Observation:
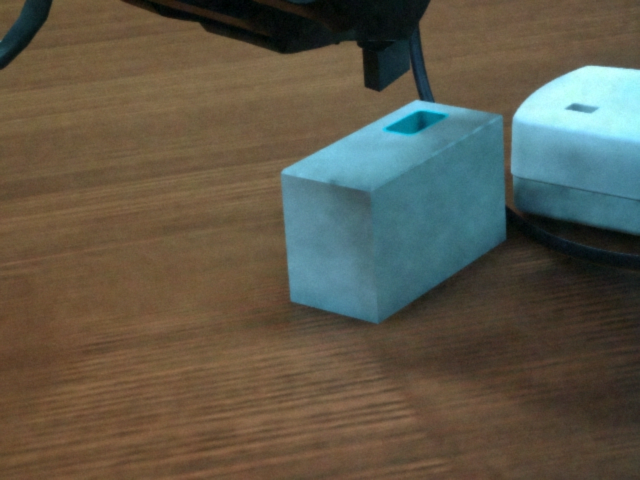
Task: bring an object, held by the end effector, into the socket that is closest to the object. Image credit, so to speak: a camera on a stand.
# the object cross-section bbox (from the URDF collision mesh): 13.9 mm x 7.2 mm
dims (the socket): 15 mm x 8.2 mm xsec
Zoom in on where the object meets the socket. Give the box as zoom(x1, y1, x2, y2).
zoom(290, 0, 470, 180)
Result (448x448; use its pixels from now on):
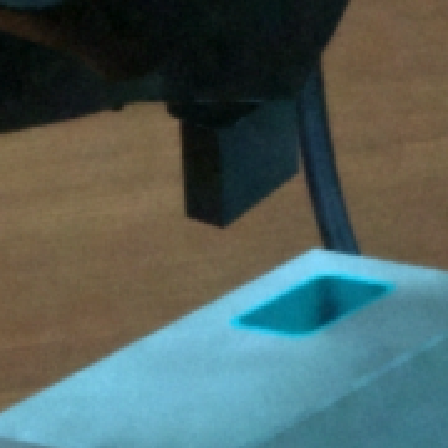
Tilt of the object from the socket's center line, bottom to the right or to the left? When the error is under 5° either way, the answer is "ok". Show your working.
Bottom at (242, 194)
10 mm back along its center line: (237, 98)
If it were straight, that would be at (237, 89)
The difference has a component of 0.1 px to the right
At about 11.05 px/mm, that's 0.1 / 11.05 = 0.0 mm
Its tail end leans asin(0.0 / 10) = 0° that way
=> ok
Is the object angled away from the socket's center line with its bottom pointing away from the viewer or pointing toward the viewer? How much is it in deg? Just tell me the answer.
Away, 12°
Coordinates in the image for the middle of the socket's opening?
(313, 304)
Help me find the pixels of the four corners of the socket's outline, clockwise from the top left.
(231, 322), (321, 274), (394, 286), (304, 336)
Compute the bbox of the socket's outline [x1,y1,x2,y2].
[231, 274, 394, 336]
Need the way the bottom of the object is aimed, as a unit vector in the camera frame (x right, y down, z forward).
[0.07, 0.81, 0.58]
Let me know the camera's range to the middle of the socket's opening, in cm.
43.2 cm
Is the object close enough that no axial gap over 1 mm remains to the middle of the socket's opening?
No
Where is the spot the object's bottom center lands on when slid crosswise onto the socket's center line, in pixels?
(307, 185)
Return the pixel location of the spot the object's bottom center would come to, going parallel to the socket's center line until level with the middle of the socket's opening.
(249, 312)
